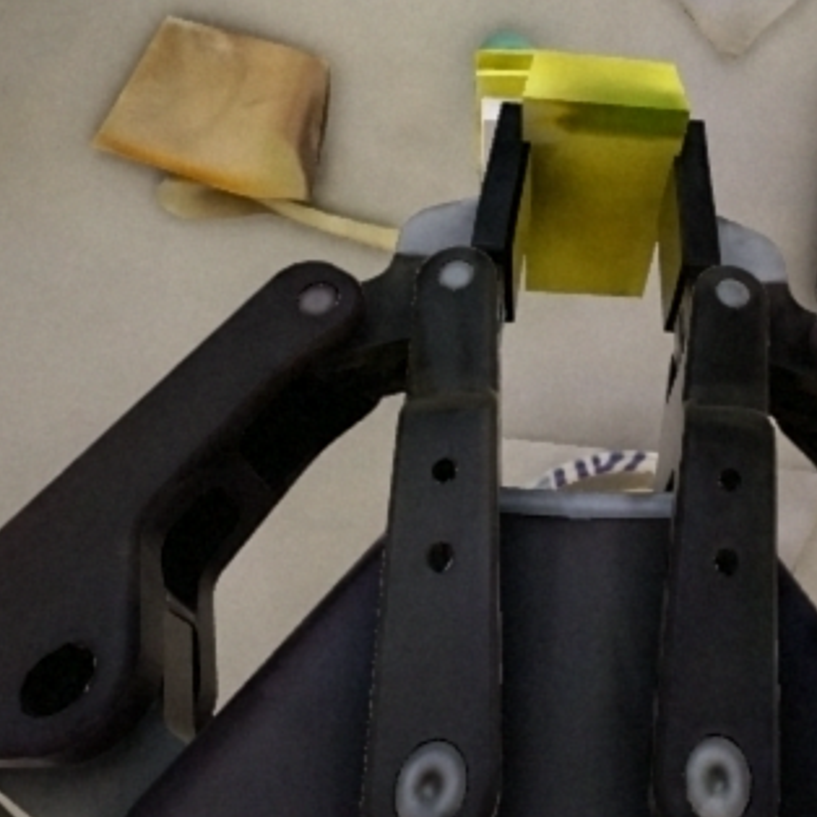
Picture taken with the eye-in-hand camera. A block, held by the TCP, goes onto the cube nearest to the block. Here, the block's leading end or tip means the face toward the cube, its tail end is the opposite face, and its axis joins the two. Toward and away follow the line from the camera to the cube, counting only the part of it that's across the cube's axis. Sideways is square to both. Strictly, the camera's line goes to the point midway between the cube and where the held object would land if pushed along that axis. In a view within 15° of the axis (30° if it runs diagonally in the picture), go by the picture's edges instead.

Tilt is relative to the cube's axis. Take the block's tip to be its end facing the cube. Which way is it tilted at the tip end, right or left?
right

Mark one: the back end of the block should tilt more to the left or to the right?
right

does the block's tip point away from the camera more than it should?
no

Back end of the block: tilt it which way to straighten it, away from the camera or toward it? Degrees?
Toward the camera, 5°

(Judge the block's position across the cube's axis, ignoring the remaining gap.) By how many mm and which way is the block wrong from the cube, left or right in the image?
11.1 mm right

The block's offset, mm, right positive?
11.1 mm

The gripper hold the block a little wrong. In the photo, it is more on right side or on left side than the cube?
Right side
